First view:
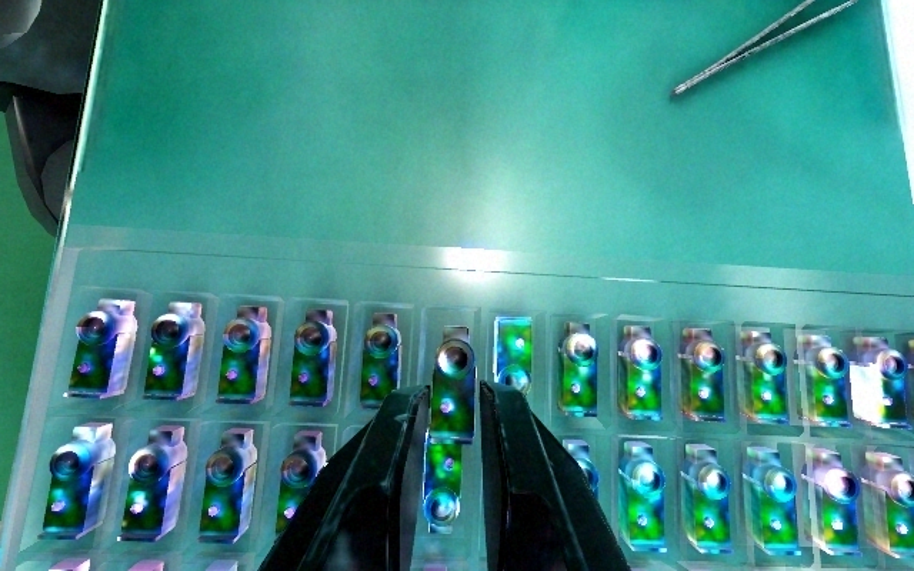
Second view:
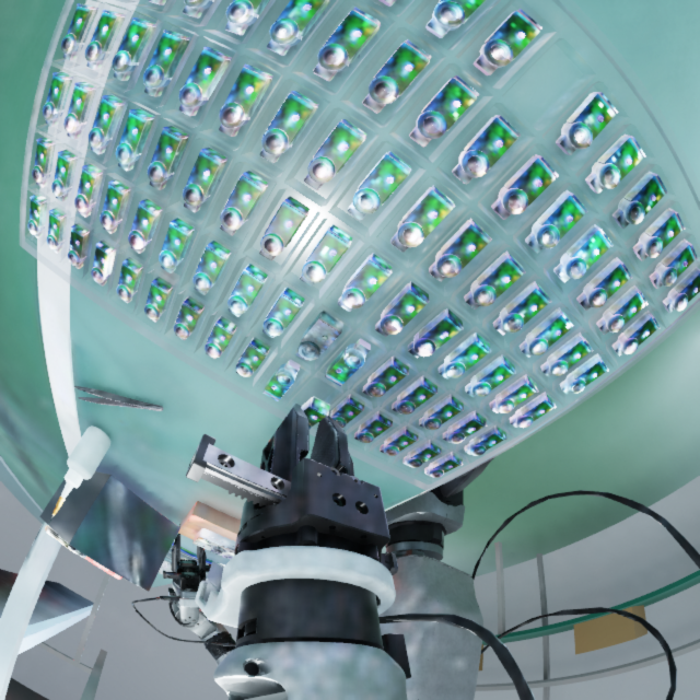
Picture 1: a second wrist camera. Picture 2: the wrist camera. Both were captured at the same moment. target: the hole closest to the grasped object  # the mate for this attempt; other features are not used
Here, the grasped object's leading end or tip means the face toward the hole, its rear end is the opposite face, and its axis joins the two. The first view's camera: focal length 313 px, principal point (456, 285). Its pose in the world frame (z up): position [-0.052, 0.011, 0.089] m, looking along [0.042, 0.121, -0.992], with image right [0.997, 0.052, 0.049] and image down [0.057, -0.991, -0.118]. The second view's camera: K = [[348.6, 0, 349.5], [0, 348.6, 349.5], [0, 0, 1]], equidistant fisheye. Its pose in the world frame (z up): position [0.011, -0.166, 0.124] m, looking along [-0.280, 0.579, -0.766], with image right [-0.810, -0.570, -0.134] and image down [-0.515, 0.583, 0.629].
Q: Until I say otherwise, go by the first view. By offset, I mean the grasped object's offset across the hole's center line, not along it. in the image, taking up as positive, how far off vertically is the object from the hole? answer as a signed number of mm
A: -4 mm
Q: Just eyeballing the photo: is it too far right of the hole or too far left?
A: It's too far right.
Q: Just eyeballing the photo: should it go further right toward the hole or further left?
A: It should go further left.
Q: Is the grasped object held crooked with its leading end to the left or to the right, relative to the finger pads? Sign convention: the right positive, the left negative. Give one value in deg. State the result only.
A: 0
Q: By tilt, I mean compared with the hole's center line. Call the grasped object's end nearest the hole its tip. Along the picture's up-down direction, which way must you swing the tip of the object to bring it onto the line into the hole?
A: Upward
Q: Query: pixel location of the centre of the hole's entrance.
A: (448, 362)
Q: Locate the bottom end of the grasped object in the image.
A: (454, 380)
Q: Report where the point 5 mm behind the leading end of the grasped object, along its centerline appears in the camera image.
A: (454, 381)
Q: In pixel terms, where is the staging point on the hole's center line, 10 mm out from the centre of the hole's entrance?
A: (449, 366)
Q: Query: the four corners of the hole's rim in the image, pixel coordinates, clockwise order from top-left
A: (421, 303), (481, 306), (476, 424), (414, 422)
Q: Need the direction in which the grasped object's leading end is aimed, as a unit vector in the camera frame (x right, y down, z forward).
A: [0.00, 0.23, 0.97]
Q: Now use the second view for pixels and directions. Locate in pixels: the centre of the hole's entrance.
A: (312, 401)
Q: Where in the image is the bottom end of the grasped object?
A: (309, 410)
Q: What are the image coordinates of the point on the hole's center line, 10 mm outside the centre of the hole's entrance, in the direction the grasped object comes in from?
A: (309, 412)
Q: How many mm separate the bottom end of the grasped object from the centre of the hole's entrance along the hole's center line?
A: 12 mm
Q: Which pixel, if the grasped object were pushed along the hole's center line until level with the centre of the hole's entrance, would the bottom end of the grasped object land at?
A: (313, 397)
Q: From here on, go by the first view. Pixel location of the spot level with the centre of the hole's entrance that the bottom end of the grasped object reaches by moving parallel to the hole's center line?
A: (452, 374)
